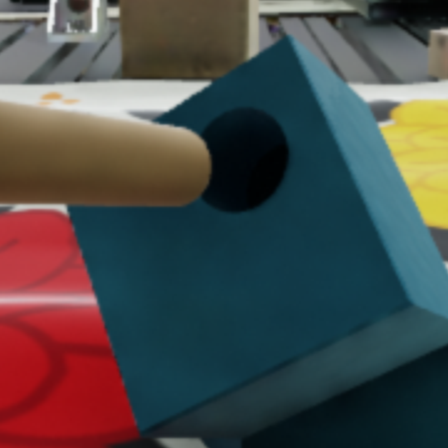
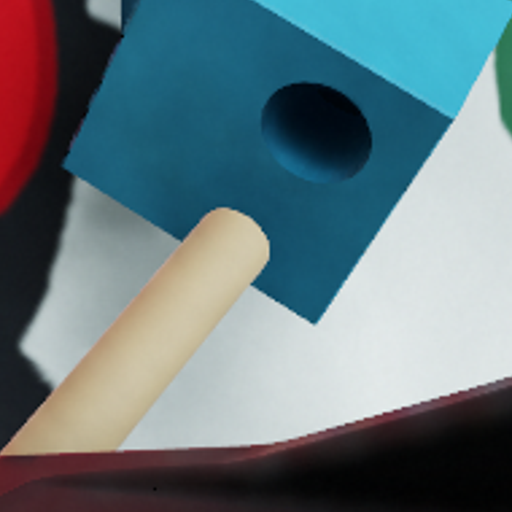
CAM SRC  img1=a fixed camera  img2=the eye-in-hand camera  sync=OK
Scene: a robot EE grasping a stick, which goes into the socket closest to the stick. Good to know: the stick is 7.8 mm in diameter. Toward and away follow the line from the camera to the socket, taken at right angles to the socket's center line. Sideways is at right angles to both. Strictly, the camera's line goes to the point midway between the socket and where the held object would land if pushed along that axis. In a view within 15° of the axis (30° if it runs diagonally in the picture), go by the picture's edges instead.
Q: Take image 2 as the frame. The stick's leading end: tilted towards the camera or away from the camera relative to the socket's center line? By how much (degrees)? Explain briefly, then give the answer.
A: Leading end at [238, 236]
20 mm back along its center line: [131, 364]
If it were straight, that would be at [159, 353]
The difference has a component of 27.7 px away from the camera
At about 7.53 px/mm, that's 27.7 / 7.53 = 3.7 mm
Its back end leans asin(3.7 / 20) = 11° that way, so its leading end points towards the camera
Final answer: Towards, 11°
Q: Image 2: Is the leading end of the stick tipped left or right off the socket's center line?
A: Right
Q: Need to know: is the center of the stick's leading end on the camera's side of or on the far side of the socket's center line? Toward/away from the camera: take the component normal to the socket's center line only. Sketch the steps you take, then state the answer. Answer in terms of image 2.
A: Image 2: leading end at [238, 236], socket at [315, 133]
Image 1: leading end at [179, 167], socket at [238, 159]
Let g be the gap along the axis, d the offset away from image 2's camera, and s the offset to the right in image 2
s ≈ -0.7 mm
In image 2 it looks 12.9 mm out along the axis: 0.59 g + 0.81 d = 12.9
In image 1 it looks 4.7 mm out along the axis: 0.51 g - 0.69 d - 0.51 s = 4.7
Solving: g = 15.1 mm, d = 4.9 mm
Final answer: Far side
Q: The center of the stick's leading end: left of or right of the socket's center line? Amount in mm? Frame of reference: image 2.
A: Left, 0.7 mm
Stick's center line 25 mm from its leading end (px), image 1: [16, 153]
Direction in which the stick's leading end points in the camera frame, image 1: [0.50, -0.01, 0.87]
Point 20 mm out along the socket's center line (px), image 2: [247, 235]
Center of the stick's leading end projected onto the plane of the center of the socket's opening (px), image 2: [289, 160]
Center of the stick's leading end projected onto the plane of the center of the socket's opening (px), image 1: [246, 200]
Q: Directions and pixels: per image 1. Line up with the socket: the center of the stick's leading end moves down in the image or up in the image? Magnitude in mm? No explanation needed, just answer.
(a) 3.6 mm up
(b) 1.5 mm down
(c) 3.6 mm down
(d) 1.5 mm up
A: a
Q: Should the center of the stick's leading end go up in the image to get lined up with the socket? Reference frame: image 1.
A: Yes
